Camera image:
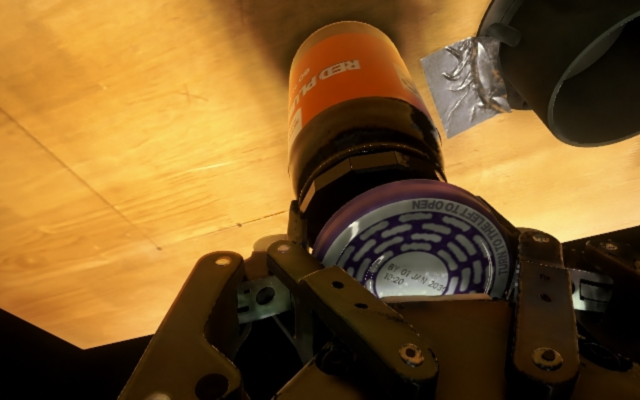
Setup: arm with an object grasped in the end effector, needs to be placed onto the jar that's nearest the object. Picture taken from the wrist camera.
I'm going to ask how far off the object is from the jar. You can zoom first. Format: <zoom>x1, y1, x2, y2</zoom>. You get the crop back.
<zoom>240, 80, 560, 400</zoom>
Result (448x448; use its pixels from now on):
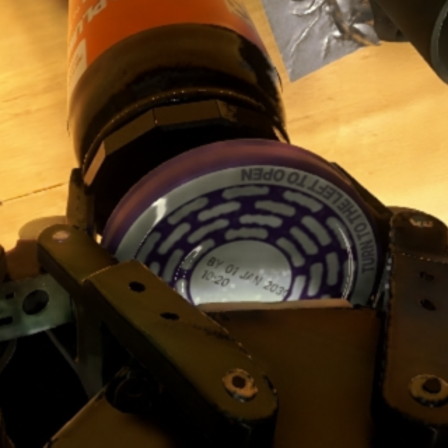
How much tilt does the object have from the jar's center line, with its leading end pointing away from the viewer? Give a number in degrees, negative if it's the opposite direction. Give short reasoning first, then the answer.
If it were straight, the object would be seen about 57° from end-on
It's seen about 39° from end-on
Its rear end leans 57 - 39 = 18° toward the viewer, so its leading end points away from the viewer
Answer: 18
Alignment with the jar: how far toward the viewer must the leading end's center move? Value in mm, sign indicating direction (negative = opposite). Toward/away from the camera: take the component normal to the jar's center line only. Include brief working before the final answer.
Leading end at [232, 263], jar at [192, 200]
Gap along the axis ≈ 22.6 mm
Pushed straight on, it lands at [214, 195]
Its miss has a component of 0.1 px toward the viewer
Scale that way ≈ 2.33 px/mm
Offset = 0.1 / 2.33 = 0.0 mm
Answer: 0.0
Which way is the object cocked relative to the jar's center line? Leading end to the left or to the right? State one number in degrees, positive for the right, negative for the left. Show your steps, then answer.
Leading end at [232, 263]
10 mm back along its center line: [243, 289]
If it were straight, that would be at [241, 299]
The difference has a component of 3.5 px to the right
At about 4.4 px/mm, that's 3.5 / 4.4 = 0.8 mm
Its rear end leans asin(0.8 / 10) = 5° that way, so its leading end points to the left
Answer: -5
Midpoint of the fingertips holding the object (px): [195, 182]
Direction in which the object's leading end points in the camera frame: [-0.03, -0.43, 0.90]
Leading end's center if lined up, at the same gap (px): [206, 268]
